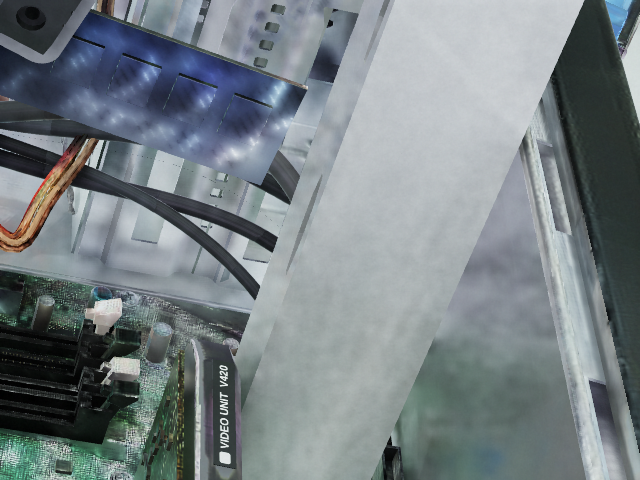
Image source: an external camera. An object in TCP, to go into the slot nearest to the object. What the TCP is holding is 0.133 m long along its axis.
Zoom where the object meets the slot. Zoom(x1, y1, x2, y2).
zoom(20, 0, 400, 380)
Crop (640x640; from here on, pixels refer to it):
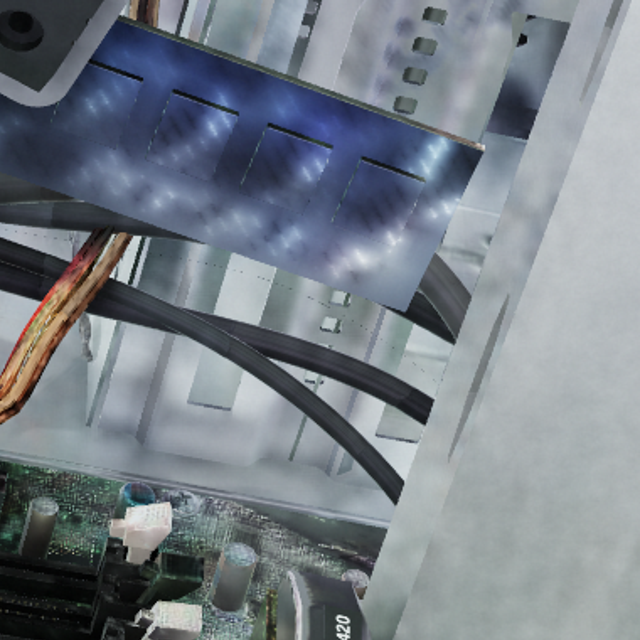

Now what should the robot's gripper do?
Swing the object's back end 8 degrees toward the bottom of the picture, pivoting on its leading end. Move the object 19 mm toward the bottom of the picture. Then push it straight in.
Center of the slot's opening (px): (478, 379)
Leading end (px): (444, 230)
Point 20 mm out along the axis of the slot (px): (338, 352)
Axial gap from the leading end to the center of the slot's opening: 9 mm
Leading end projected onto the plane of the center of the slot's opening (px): (504, 242)
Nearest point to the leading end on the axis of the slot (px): (417, 367)
